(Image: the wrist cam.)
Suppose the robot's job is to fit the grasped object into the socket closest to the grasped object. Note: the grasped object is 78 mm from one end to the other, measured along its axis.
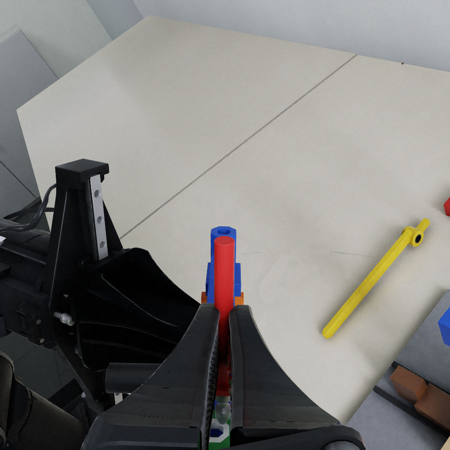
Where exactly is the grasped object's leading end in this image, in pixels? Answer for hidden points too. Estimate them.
[222, 421]

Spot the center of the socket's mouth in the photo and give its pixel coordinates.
[214, 430]

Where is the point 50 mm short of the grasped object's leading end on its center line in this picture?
[223, 314]

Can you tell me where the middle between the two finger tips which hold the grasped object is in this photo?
[224, 330]

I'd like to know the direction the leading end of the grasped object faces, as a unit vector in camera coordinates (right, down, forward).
[-0.01, 0.90, 0.43]

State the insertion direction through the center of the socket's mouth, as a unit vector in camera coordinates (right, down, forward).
[-0.02, 0.90, 0.43]

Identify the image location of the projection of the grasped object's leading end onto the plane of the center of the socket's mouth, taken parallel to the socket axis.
[222, 426]

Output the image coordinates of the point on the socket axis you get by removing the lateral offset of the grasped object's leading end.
[214, 425]

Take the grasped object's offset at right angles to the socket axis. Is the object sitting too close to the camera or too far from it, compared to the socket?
Too far

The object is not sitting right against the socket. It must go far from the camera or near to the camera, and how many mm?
Near to the camera, by 1.7 mm.

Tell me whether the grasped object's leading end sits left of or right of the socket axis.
right

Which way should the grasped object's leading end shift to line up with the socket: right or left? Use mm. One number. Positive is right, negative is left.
-3.0
